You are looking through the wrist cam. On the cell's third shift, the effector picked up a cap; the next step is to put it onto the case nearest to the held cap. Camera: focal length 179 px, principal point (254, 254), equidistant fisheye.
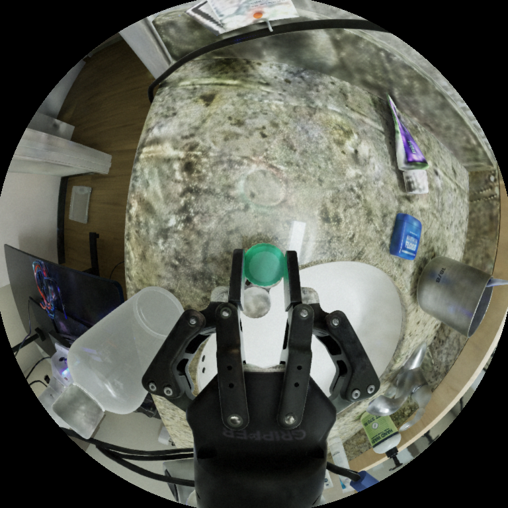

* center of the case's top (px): (268, 274)
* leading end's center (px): (263, 264)
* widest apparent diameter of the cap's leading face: 43 px
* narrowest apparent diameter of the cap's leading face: 42 px
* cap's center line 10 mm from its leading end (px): (264, 266)
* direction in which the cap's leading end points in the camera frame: [0.00, -0.14, 0.99]
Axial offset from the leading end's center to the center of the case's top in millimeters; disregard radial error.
Hard to tell at this size: about 10 to 27 mm. A closer look would settle it.
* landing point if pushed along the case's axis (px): (262, 257)
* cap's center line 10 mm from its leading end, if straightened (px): (264, 267)
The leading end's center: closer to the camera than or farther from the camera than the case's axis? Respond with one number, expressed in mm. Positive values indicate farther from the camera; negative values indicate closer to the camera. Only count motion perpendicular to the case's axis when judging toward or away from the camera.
-16
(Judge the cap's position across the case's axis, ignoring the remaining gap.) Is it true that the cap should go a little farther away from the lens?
Yes
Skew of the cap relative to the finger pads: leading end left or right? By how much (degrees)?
left, 1°
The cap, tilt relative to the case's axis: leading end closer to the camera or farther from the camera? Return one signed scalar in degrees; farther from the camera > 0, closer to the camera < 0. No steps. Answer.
3
